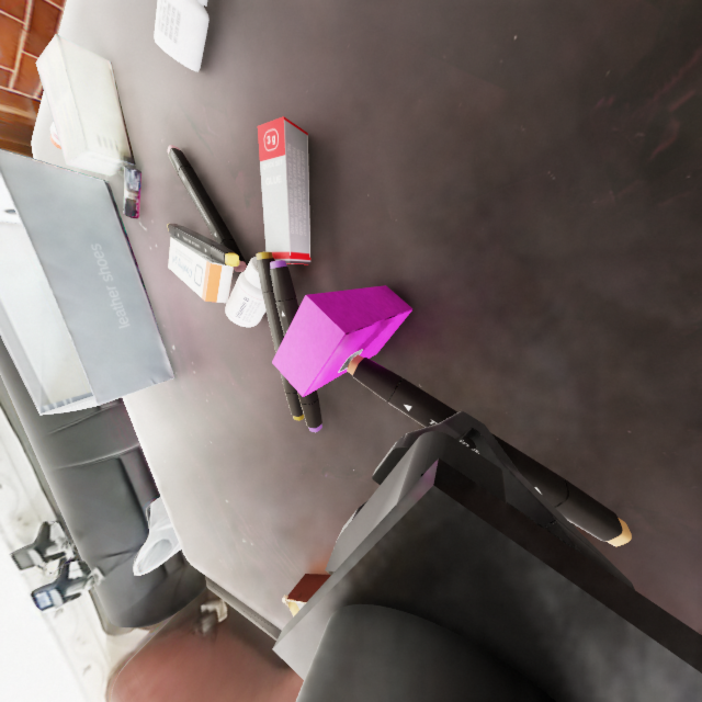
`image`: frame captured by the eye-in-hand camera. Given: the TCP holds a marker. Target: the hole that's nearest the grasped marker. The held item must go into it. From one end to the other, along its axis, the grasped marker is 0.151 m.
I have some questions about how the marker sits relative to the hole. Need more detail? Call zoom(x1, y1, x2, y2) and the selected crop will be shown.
zoom(290, 330, 420, 460)
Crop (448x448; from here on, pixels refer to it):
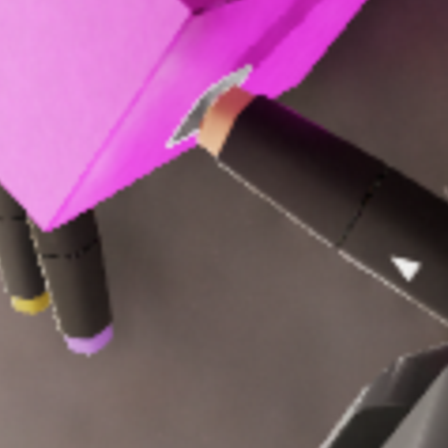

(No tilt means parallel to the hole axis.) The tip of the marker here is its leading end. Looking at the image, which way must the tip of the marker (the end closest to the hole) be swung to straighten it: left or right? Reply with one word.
right

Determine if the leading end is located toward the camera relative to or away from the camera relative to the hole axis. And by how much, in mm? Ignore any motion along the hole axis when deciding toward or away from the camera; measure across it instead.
Hard to tell from this view: somewhere between 14.0 mm toward and 0.0 mm. I'd look again from closer, or from another side.

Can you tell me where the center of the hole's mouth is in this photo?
x=210, y=106

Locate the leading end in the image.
x=213, y=110

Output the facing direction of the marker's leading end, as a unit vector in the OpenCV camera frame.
[-0.82, -0.52, 0.23]

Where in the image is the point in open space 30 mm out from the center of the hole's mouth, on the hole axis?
x=331, y=229

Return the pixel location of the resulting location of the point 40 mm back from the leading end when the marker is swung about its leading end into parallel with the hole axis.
x=382, y=282

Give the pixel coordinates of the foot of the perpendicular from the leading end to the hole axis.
x=217, y=113
